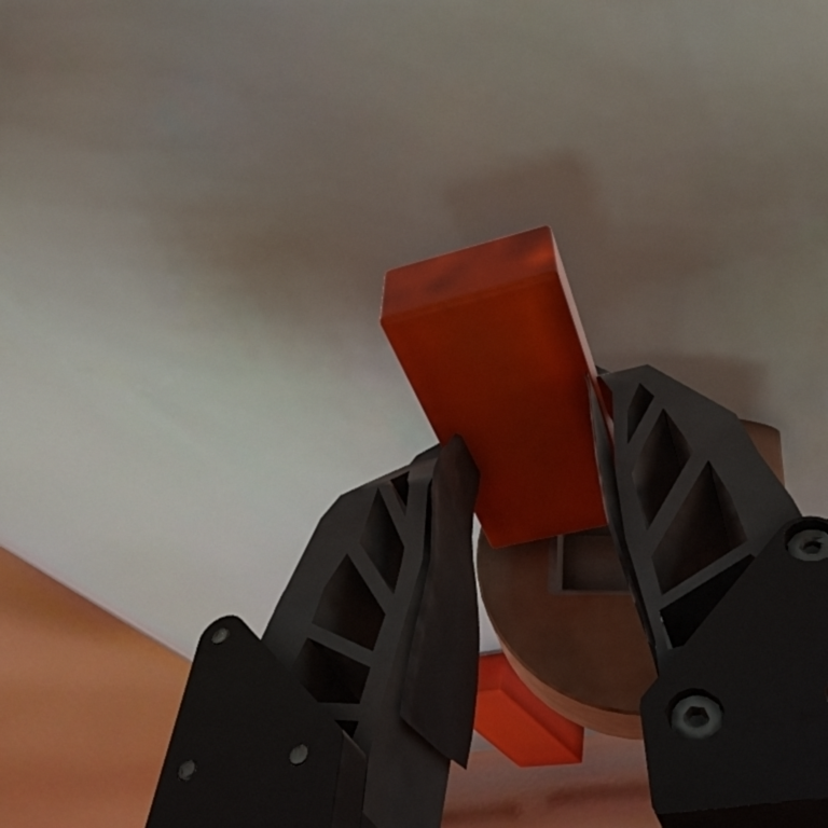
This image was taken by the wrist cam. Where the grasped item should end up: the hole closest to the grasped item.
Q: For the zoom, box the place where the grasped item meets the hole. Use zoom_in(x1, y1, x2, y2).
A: zoom_in(340, 200, 800, 660)
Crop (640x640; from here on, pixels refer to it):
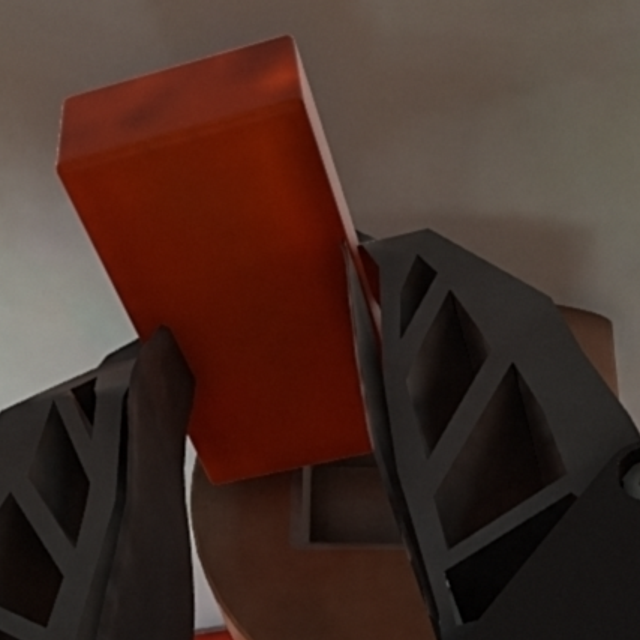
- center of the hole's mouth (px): [410, 487]
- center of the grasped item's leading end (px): [307, 429]
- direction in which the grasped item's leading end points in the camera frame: [0.35, 0.71, 0.62]
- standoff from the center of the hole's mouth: 6 mm
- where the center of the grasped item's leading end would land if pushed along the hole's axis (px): [311, 449]
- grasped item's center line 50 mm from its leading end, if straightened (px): [267, 224]

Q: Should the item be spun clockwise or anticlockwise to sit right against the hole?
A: clockwise

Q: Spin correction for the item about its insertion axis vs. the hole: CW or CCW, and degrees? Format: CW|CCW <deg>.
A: CW 9

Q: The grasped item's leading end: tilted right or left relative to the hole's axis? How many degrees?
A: right, 8 degrees

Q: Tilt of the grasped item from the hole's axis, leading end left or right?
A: right

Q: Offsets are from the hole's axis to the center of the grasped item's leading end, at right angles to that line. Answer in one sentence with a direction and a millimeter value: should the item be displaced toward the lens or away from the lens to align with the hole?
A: It should be displaced 7 mm toward the lens.

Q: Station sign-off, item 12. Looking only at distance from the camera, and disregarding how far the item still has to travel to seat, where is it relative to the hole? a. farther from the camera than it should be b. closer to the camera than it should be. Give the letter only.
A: a

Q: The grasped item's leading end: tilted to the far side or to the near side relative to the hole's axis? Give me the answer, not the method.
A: near side

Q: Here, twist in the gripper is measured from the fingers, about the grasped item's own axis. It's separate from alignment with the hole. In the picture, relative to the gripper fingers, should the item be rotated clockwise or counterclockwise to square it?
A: It should be rotated clockwise.

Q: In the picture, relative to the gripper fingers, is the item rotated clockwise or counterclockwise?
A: It's rotated counterclockwise.
